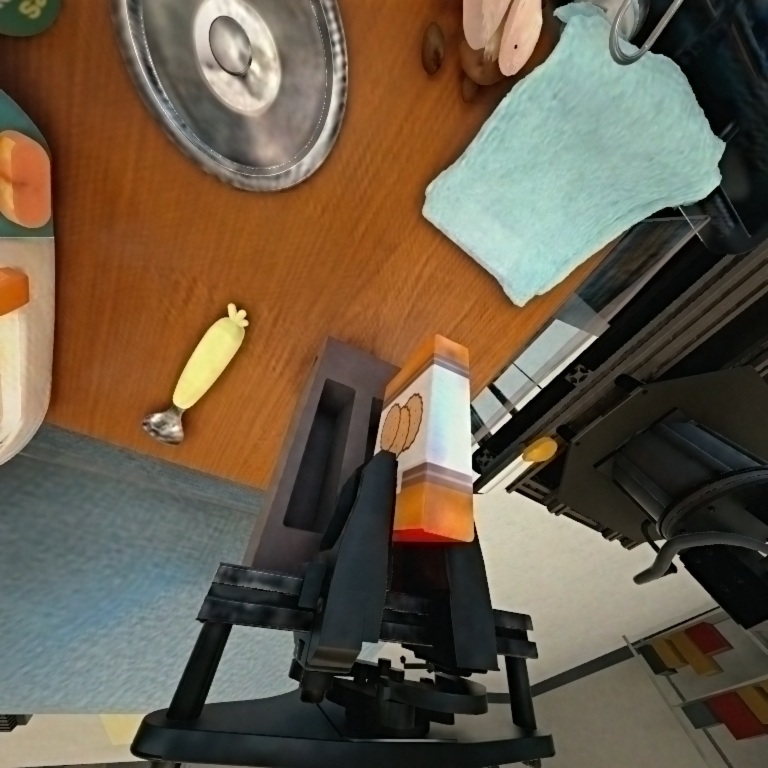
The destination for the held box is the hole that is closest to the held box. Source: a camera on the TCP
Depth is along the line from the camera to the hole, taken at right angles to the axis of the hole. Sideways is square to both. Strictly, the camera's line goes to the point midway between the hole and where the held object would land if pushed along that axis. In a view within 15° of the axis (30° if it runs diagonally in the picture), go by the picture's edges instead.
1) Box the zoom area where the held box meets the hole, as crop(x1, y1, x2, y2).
crop(260, 350, 530, 620)
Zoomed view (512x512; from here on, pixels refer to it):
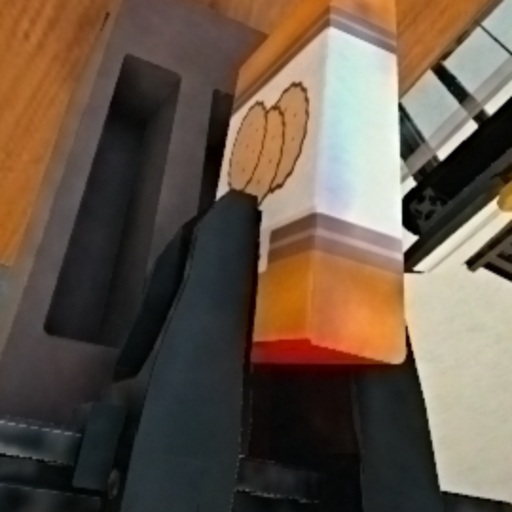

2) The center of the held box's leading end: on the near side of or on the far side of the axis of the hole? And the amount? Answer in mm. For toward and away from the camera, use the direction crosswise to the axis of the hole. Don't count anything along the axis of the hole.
Far side, 2 mm

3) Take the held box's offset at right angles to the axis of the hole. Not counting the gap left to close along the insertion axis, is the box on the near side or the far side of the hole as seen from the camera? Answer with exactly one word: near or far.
far

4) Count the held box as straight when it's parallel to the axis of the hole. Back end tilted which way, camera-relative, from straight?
Toward the camera.

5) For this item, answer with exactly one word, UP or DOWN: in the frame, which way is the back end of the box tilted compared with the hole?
DOWN
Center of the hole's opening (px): (230, 207)
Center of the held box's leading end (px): (247, 194)
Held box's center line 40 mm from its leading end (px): (338, 139)
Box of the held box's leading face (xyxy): [186, 67, 289, 363]
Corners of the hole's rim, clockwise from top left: (213, 87), (263, 107), (253, 375), (178, 360)
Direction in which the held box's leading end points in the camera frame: [-0.41, 0.46, 0.78]
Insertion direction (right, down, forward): [-0.48, 0.56, 0.67]
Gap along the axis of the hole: 7 mm
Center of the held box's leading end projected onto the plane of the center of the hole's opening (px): (234, 204)
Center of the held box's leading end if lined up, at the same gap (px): (242, 197)
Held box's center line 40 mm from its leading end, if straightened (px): (348, 116)
